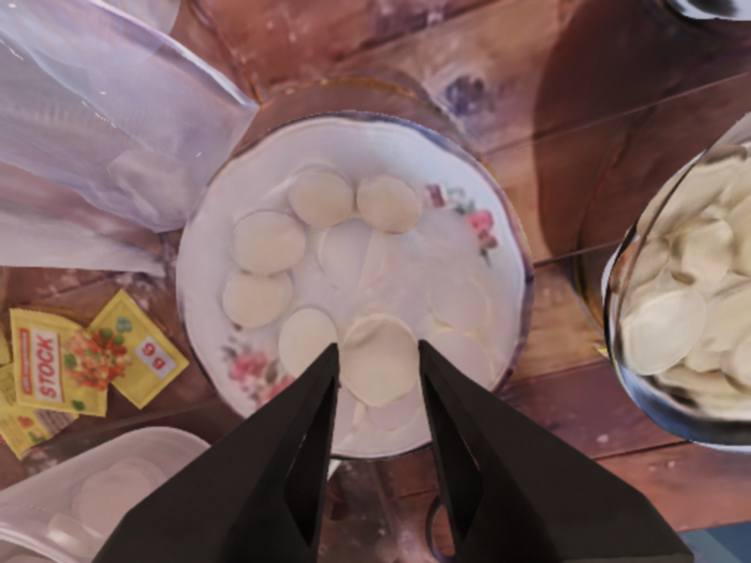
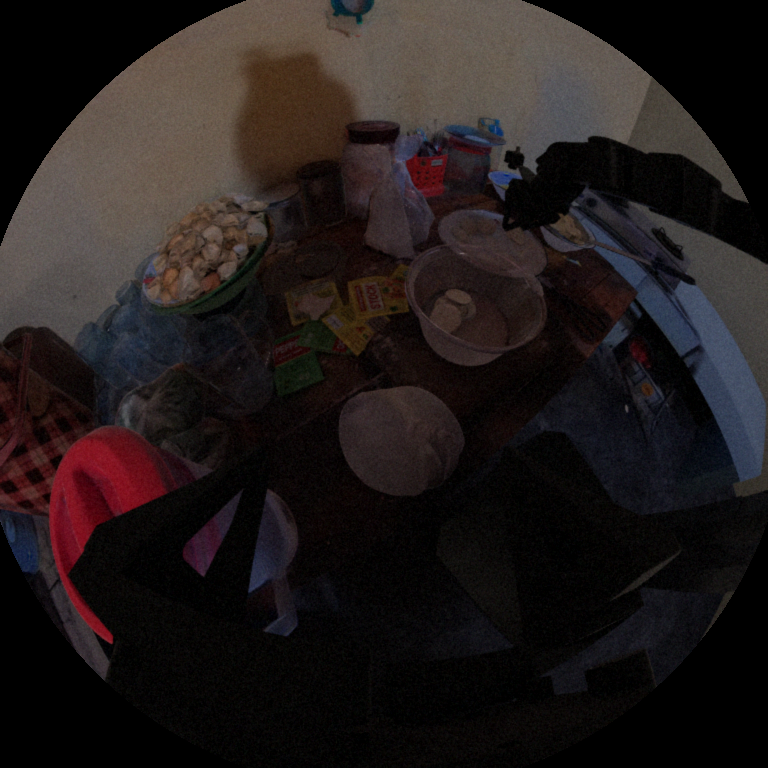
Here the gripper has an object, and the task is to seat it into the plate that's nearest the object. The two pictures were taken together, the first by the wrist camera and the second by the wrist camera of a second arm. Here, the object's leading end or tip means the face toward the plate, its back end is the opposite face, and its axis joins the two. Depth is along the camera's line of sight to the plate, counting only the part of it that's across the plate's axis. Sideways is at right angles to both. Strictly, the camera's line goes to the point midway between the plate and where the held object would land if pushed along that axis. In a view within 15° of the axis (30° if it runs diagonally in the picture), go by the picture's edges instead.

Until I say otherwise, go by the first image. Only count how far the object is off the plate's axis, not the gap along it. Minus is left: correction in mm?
-23.1 mm
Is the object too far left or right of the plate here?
right
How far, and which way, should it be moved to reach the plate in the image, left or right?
23.1 mm left
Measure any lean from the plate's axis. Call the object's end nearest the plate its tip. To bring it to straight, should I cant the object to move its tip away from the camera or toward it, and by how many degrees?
Tip away from the camera, 19°
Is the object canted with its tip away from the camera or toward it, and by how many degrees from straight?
Tip toward the camera, 19°
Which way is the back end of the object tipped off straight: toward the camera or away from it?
The back end is tipped away from the camera.
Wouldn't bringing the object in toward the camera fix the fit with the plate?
Yes
